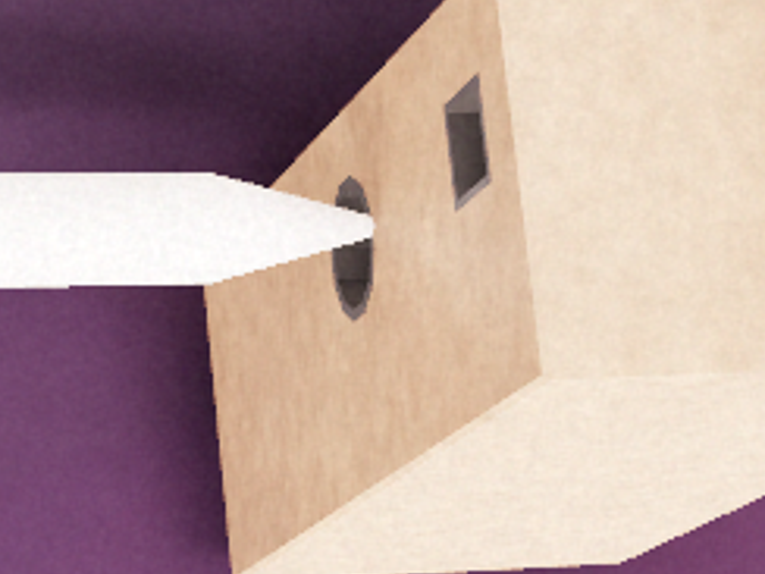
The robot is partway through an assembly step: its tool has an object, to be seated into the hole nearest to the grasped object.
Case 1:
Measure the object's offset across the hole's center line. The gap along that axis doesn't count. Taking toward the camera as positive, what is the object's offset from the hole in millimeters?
6 mm

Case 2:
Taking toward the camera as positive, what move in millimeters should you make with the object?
-6 mm

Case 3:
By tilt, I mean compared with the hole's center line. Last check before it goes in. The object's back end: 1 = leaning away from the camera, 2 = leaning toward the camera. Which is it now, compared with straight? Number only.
2

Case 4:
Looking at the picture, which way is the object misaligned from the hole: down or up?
Up

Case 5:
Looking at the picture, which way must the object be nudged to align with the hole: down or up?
Down

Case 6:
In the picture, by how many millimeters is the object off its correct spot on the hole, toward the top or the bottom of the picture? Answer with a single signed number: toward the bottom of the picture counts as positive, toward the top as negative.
-2 mm
